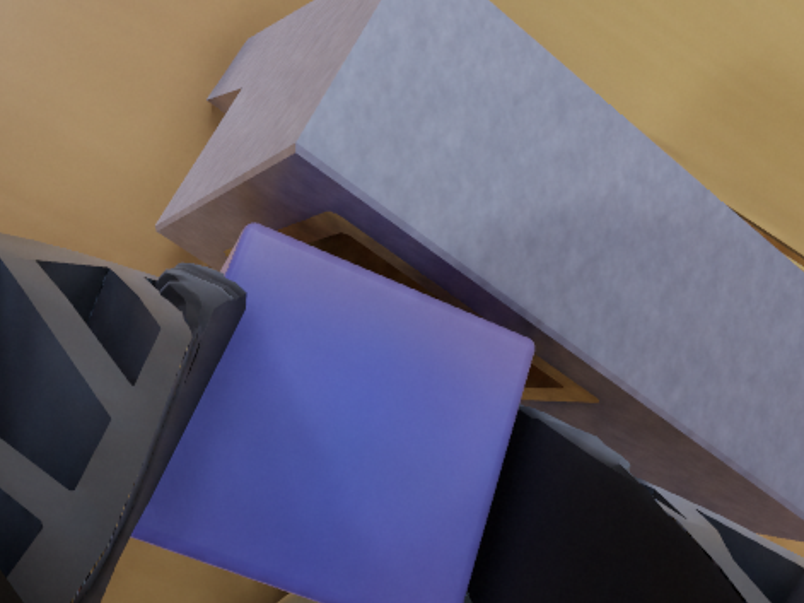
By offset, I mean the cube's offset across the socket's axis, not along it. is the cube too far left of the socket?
yes

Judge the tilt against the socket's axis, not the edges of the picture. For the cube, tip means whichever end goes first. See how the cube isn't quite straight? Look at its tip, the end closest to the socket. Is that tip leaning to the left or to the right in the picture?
Left

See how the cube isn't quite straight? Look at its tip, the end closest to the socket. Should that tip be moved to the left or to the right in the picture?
Right

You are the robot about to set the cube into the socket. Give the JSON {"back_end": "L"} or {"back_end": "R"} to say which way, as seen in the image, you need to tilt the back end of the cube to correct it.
{"back_end": "L"}

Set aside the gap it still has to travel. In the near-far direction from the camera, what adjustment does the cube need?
Move it farther from the camera.

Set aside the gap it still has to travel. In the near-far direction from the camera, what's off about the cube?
It's too near the camera.

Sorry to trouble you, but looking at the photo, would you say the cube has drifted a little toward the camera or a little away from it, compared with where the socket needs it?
toward
